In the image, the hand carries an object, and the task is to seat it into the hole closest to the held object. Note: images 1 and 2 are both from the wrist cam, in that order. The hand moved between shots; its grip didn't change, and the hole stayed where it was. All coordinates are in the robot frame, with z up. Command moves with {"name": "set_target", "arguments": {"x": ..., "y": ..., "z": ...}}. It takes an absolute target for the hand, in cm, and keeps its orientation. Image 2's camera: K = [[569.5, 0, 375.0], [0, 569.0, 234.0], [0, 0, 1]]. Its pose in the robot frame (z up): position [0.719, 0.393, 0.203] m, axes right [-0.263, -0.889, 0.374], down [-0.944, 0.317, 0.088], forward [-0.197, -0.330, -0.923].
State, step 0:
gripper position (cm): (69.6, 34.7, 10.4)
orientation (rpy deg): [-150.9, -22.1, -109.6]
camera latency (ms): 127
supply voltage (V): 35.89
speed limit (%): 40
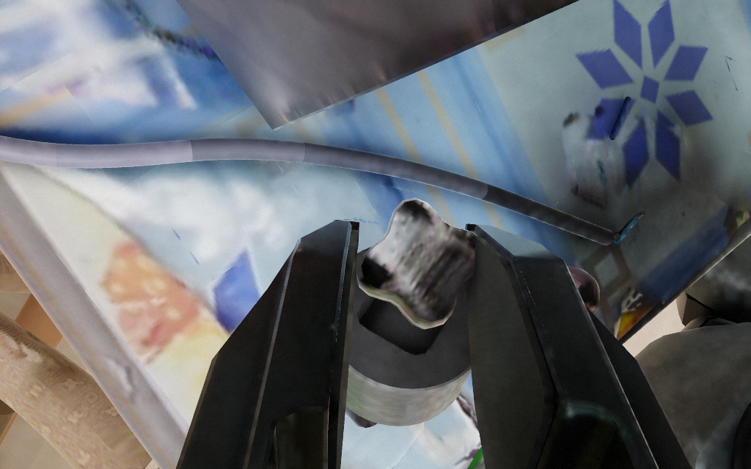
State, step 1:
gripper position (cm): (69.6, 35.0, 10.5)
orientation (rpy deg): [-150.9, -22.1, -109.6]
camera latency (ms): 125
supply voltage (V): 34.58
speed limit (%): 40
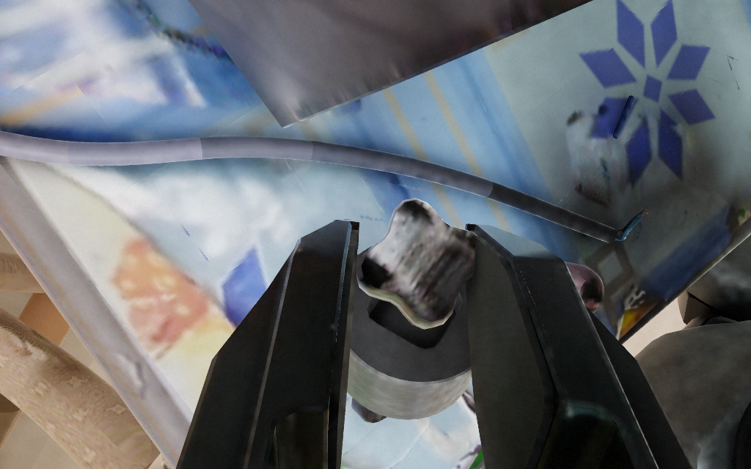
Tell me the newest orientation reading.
[-150.9, -22.1, -109.6]
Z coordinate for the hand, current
10.5 cm
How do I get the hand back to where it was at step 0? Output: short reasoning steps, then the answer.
Now at (69.6, 35.0, 10.5)
Move by (0.0, -0.3, -0.1)
x: 69.6 + 0.0 = 69.6
y: 35.0 - 0.3 = 34.7
z: 10.5 - 0.1 = 10.4
So: {"name": "set_target", "arguments": {"x": 69.6, "y": 34.7, "z": 10.4}}
